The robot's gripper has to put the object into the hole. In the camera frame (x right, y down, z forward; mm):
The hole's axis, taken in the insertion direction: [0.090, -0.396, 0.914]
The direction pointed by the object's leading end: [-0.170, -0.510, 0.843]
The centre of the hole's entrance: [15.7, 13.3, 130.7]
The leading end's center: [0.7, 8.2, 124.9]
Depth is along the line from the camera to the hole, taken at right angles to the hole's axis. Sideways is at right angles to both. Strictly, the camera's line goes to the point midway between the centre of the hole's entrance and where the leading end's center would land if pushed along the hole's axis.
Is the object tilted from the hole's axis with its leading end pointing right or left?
left
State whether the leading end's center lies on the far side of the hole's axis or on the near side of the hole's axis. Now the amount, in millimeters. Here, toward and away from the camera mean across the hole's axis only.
near side, 6 mm
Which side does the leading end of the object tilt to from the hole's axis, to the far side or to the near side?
near side
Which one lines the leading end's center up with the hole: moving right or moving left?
right
